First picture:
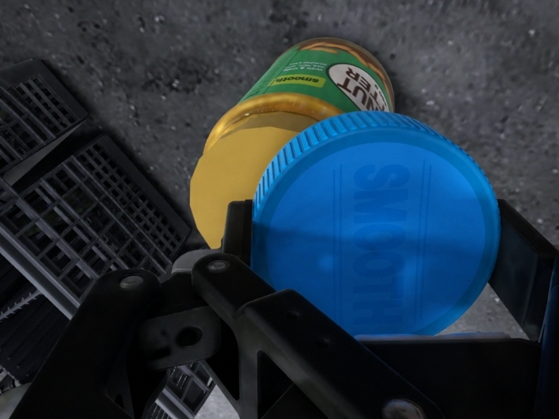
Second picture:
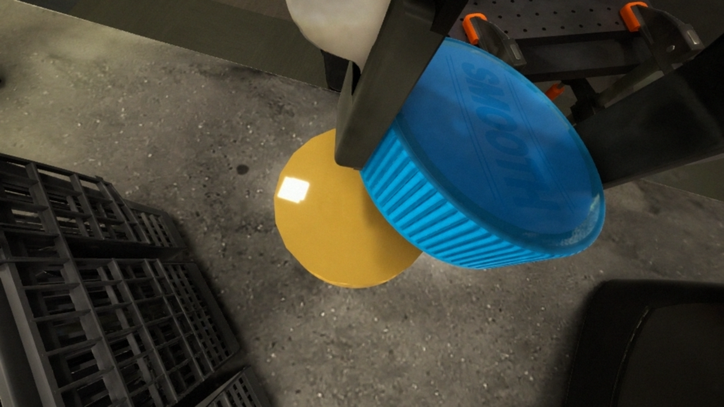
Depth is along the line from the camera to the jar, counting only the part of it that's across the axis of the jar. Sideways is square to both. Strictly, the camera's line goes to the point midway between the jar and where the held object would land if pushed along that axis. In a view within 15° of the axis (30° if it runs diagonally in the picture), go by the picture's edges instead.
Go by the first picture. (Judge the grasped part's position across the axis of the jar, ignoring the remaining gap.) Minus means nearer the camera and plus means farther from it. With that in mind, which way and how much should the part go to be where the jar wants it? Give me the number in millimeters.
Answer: +17 mm

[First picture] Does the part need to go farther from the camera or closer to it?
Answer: Farther from the camera, by 17 mm.

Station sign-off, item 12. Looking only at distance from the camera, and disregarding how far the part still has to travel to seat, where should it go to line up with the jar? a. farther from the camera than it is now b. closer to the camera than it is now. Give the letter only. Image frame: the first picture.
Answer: a

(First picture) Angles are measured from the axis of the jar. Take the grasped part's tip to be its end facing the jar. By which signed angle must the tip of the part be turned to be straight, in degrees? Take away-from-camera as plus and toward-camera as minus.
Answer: -14°

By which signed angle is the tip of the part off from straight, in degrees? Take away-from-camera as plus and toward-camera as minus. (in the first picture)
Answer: +14°

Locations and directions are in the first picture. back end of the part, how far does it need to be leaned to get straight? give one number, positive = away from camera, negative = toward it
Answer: +14°

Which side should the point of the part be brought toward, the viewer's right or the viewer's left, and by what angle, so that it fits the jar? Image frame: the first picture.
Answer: The viewer's right, 12°

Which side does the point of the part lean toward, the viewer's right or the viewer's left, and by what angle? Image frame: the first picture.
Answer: The viewer's left, 12°

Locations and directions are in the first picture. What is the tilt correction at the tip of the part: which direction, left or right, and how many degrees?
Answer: Right, 12°

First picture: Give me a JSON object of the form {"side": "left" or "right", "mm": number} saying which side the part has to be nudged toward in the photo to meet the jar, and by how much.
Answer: {"side": "left", "mm": 29}

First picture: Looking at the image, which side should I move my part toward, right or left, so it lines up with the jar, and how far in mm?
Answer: Left, 29 mm
